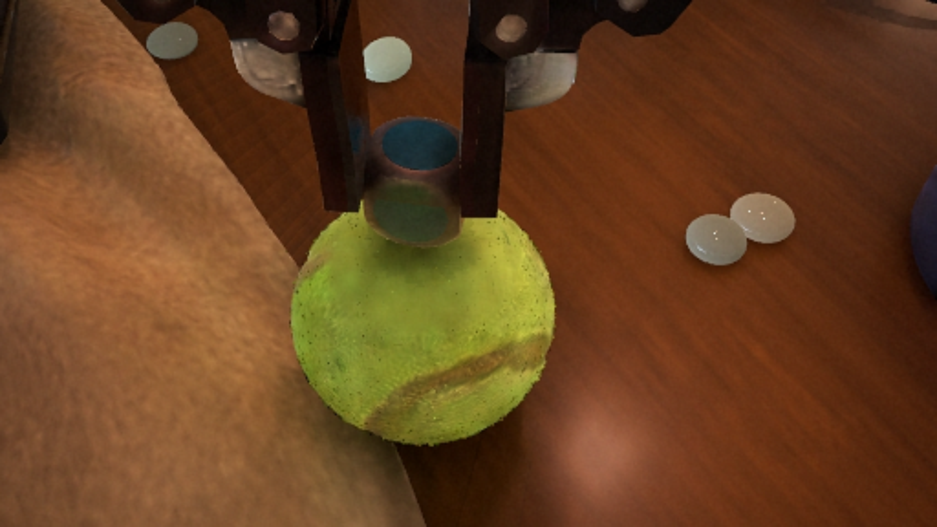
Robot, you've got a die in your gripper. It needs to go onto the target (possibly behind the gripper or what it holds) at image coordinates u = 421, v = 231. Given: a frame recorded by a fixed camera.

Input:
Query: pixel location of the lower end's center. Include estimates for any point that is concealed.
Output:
[418, 215]

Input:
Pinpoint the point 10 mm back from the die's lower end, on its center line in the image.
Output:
[417, 183]

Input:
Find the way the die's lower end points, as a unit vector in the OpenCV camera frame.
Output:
[-0.01, 0.63, 0.78]

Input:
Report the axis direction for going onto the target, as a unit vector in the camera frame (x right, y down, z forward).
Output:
[-0.03, 0.63, 0.78]

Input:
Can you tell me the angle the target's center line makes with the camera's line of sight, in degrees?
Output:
41

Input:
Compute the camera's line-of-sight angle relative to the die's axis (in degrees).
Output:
42

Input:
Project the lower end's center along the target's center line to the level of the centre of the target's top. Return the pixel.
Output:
[419, 231]

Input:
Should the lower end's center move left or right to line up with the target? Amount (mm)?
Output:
0.5 mm right

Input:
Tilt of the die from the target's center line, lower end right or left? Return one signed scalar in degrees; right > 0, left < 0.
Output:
+1
